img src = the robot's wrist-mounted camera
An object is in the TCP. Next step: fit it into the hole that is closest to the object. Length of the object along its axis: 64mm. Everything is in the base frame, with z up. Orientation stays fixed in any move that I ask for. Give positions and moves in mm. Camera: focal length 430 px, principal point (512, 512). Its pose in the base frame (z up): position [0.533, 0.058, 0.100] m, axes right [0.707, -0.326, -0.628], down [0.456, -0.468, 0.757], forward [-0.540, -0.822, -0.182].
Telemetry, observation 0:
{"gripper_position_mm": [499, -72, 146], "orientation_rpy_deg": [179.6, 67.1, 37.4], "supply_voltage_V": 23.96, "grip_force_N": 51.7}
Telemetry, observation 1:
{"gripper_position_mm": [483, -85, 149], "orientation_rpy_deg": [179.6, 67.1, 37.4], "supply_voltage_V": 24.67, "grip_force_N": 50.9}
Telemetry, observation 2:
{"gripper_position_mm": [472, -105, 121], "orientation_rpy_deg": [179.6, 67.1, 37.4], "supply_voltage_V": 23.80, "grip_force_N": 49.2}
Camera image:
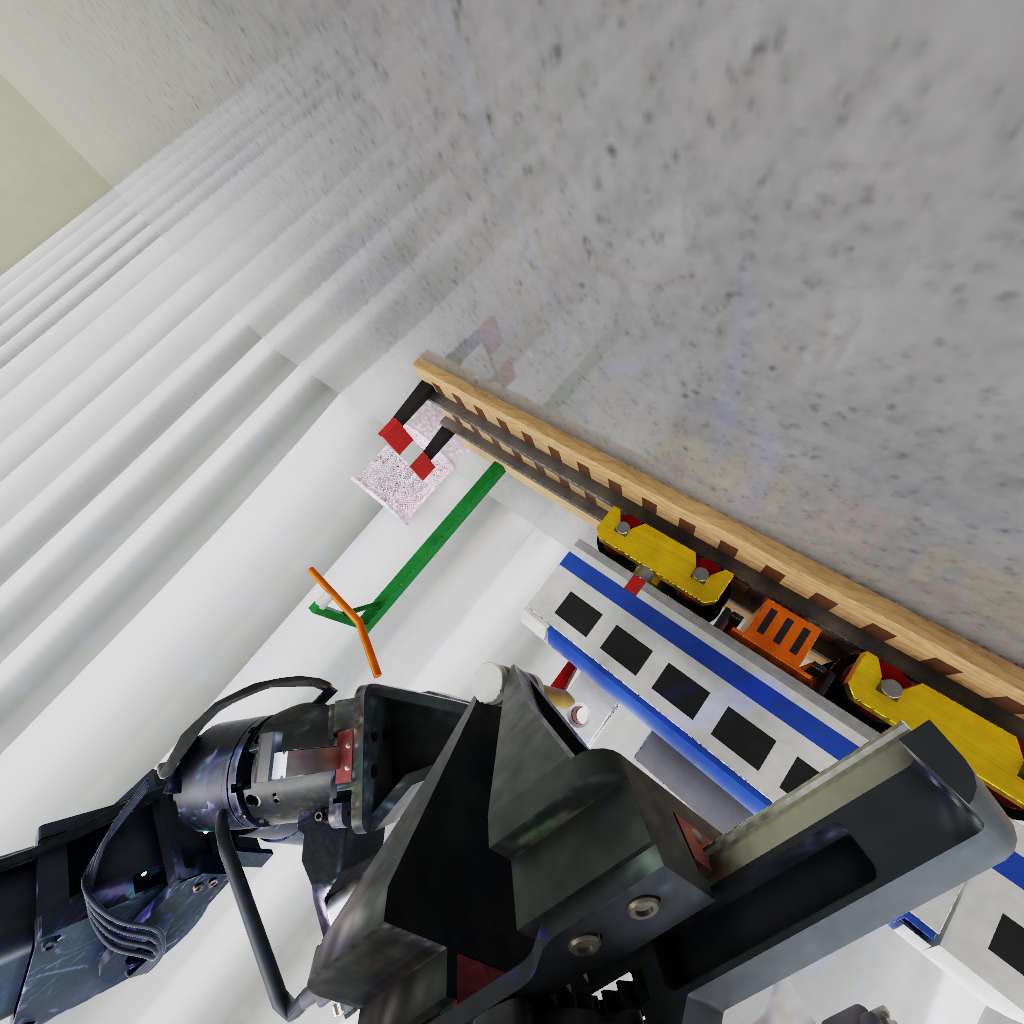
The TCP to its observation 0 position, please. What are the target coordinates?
[499, -72, 146]
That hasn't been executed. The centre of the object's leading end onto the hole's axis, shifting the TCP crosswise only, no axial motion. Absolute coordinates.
[476, -105, 124]
